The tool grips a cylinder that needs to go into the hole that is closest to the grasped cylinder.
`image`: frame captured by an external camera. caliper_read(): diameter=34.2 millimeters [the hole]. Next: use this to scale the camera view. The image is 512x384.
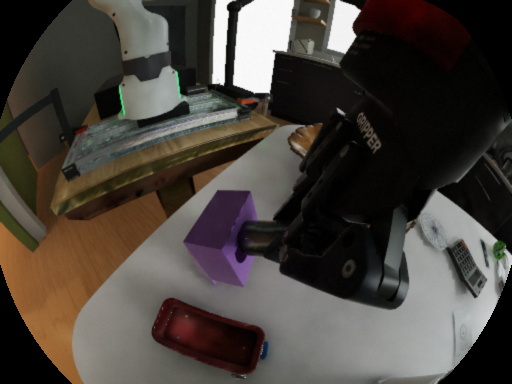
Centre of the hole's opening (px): (243, 244)
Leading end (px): (247, 237)
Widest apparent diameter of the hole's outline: 37 px
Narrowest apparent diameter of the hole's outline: 14 px
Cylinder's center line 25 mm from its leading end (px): (273, 239)
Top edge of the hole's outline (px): (245, 226)
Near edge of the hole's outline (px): (235, 244)
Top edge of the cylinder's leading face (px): (248, 220)
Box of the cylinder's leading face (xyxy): [238, 220, 255, 255]
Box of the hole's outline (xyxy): [234, 226, 249, 263]
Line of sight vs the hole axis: 68°
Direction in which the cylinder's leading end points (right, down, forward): [-0.90, 0.05, 0.43]
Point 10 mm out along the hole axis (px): (253, 246)
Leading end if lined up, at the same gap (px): (245, 245)
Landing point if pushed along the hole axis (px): (244, 237)
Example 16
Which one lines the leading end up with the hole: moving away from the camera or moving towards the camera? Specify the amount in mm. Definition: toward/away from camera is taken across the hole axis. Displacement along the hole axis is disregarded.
Hard to tell from this view: somewhere between 9 mm towards and 1 mm away. I'd look again from closer, or from another side.
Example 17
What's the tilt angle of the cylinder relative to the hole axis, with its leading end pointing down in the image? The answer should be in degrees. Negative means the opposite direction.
2
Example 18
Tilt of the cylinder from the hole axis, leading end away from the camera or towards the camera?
Away
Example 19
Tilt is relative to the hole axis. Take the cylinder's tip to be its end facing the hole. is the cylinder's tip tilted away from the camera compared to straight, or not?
yes
